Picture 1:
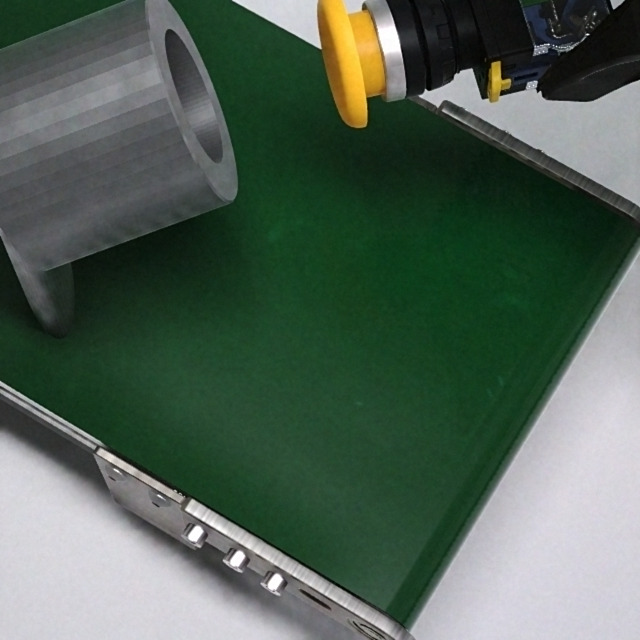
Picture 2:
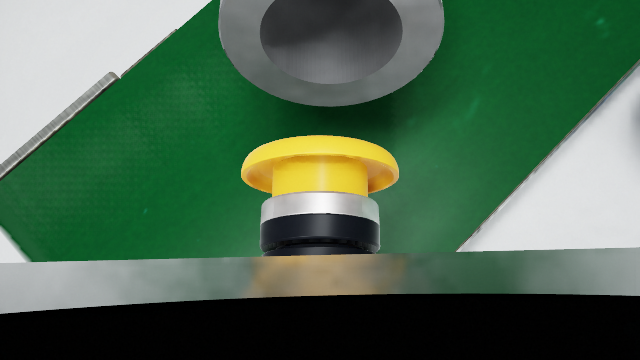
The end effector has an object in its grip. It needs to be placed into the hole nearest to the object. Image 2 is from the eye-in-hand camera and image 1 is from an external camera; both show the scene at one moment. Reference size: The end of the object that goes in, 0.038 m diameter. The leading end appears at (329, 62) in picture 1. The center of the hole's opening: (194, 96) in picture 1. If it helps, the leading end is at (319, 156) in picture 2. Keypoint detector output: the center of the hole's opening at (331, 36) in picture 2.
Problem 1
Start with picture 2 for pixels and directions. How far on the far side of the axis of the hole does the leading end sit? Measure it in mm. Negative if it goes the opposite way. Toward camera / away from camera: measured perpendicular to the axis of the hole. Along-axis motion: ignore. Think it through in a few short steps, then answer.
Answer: Picture 2: leading end at (319, 156), hole at (331, 36)
Picture 1: leading end at (329, 62), hole at (194, 96)
Let g be the gap along the axis, d the offset away from picture 2's camera, and s the offset to the right in picture 2
s ≈ -3.3 mm
In picture 2 it looks 28.6 mm out along the axis: 0.7 g + 0.71 d + 0.01 s = 28.6
In picture 1 it looks 37.1 mm out along the axis: 0.98 g + 0.18 d + 0.09 s = 37.1
Solving: g = 37.6 mm, d = 3.3 mm
Final answer: 3.3
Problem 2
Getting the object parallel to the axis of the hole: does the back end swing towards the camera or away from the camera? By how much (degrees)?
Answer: 16° towards
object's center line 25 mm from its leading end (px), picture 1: (419, 41)
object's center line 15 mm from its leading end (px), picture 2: (319, 216)
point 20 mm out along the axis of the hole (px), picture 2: (332, 92)
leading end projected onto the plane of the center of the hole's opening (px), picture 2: (319, 44)
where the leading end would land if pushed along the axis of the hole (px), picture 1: (200, 111)
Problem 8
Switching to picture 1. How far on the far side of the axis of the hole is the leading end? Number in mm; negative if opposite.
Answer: 1.3
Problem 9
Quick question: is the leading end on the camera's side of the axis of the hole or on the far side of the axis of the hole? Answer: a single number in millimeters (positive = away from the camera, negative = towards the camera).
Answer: 1.3
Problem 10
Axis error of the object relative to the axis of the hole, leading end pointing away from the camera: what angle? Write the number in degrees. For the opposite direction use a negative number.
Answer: -14
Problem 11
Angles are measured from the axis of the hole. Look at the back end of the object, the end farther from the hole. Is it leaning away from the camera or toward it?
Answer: Away
